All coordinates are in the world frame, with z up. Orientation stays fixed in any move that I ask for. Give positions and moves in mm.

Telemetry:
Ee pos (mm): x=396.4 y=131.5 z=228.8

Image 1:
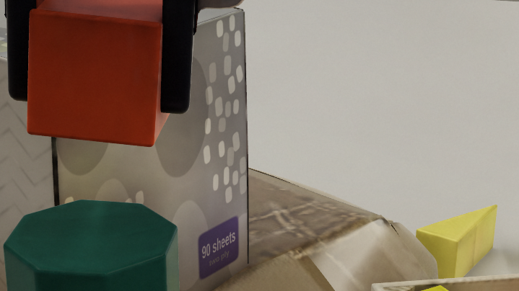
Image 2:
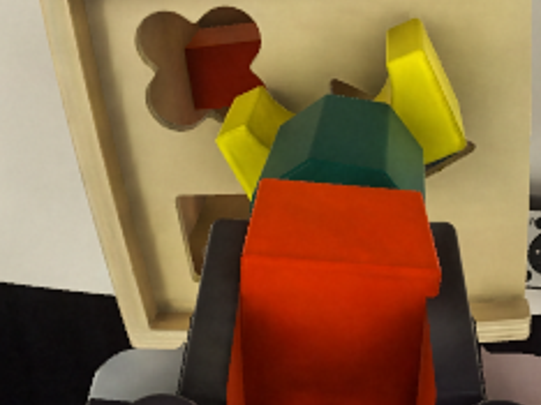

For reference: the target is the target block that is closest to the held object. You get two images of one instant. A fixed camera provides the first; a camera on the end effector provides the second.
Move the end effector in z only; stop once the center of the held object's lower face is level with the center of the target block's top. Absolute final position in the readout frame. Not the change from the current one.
x=396.4 y=131.5 z=206.1
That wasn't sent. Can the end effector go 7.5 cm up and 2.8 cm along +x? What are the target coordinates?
x=424.4 y=131.5 z=303.8
